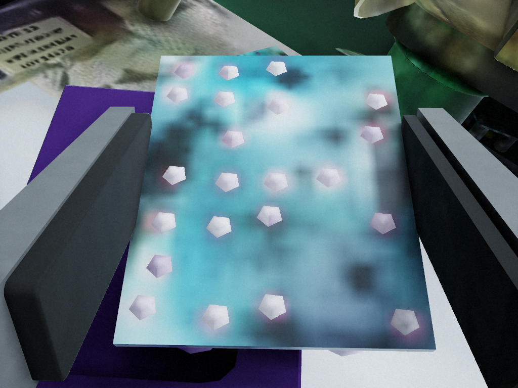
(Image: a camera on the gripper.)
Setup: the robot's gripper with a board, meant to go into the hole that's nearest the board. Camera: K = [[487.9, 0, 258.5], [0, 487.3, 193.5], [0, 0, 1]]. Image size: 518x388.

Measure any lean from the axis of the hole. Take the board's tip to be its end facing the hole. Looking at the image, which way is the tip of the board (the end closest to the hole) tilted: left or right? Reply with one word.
right

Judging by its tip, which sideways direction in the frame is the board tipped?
Right

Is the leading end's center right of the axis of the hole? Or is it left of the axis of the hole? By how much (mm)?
22.7 mm right

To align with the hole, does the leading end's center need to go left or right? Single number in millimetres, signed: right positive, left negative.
-22.7

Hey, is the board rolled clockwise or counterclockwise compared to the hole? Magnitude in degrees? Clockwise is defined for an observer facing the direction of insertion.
1.9 degrees counterclockwise

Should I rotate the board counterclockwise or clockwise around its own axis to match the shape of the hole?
Clockwise

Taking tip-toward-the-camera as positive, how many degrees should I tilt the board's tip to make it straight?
1.7 degrees

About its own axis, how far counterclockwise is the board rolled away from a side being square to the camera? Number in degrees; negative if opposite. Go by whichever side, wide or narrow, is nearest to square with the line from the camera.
-1.1

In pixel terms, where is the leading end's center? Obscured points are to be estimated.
(272,225)

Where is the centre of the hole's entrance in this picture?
(153,246)

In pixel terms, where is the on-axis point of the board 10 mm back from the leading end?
(272,198)

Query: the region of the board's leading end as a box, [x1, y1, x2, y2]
[163, 122, 376, 360]

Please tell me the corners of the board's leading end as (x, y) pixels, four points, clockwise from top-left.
(193,122), (357,124), (376,360), (163,353)

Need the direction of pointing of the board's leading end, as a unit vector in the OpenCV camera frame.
[0.02, 0.50, 0.87]

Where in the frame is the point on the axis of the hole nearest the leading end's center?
(148,231)

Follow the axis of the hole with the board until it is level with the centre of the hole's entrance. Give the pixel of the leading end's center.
(270,240)
